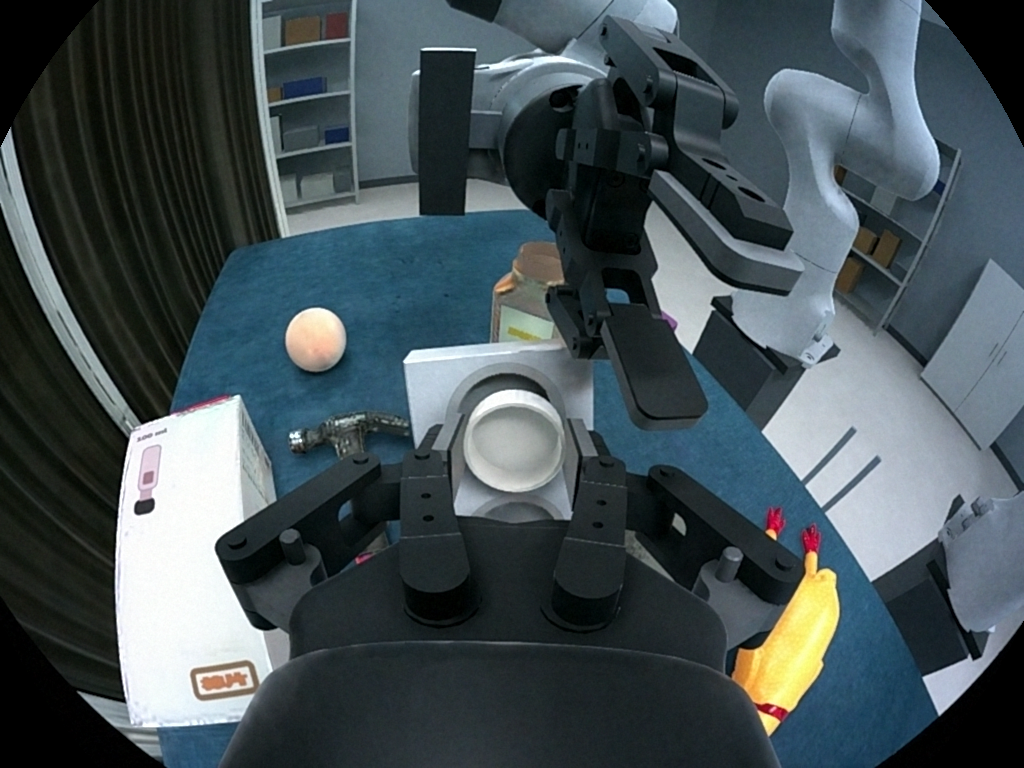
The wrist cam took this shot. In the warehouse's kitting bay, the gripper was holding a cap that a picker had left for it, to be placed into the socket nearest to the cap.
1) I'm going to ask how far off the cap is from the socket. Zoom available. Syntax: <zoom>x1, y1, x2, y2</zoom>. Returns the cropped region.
<zoom>410, 320, 610, 520</zoom>
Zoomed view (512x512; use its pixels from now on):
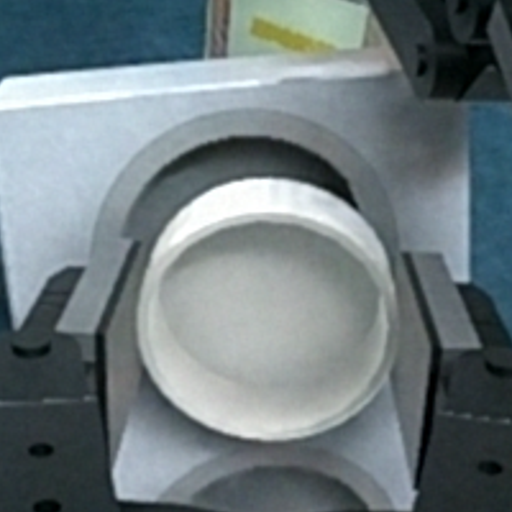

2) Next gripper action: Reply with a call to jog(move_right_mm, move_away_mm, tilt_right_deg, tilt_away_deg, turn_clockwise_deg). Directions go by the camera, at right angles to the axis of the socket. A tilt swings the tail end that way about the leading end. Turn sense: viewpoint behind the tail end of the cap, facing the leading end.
jog(-2.0, -3.7, 10, -2, 0)

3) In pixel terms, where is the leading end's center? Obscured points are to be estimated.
x=269, y=288

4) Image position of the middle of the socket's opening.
x=247, y=262

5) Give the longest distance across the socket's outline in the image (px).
258

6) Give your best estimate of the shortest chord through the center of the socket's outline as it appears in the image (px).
239

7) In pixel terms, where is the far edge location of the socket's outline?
x=287, y=371

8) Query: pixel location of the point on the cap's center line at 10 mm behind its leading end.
x=268, y=316

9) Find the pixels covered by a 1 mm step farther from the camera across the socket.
5.4

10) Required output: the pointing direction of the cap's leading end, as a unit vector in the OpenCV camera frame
[0.03, -0.32, 0.95]

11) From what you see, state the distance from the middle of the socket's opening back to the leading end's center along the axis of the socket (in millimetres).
6

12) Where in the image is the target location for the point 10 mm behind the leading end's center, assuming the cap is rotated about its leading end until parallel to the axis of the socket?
x=278, y=311

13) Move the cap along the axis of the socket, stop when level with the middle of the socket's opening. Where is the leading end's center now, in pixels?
x=265, y=276
